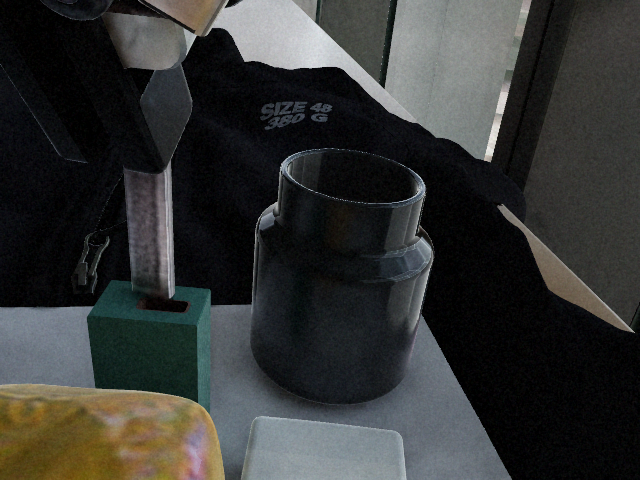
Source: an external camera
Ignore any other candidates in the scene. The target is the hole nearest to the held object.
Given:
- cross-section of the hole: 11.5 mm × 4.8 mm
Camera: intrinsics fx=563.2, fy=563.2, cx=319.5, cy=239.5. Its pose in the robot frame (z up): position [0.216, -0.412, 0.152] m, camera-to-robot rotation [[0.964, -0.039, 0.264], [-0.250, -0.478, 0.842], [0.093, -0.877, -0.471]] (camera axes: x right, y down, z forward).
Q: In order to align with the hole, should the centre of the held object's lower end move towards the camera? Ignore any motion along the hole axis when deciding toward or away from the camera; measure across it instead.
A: yes

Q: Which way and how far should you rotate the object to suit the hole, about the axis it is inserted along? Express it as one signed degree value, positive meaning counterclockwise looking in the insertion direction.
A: +11.0°

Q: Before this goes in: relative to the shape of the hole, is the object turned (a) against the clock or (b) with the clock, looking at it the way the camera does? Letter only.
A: b

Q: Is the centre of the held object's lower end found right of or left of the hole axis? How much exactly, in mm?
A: 2 mm left

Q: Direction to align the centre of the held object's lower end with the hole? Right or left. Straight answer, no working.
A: right

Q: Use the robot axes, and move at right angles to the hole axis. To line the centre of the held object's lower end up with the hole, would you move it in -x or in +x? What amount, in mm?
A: 2 mm +x

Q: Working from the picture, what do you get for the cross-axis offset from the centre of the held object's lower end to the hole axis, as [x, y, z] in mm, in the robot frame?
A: [2.3, -4.9, 0.0]

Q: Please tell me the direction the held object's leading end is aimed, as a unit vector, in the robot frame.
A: [0.00, -0.01, -1.00]

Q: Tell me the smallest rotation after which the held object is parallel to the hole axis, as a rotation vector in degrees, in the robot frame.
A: [1, 0, 0]
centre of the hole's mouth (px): [163, 305]
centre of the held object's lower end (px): [153, 294]
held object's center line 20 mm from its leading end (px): [150, 224]
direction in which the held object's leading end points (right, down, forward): [-0.09, 0.88, 0.46]
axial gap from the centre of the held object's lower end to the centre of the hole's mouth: 0 mm
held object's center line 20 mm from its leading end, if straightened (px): [150, 224]
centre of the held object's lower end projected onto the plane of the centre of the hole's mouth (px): [153, 294]
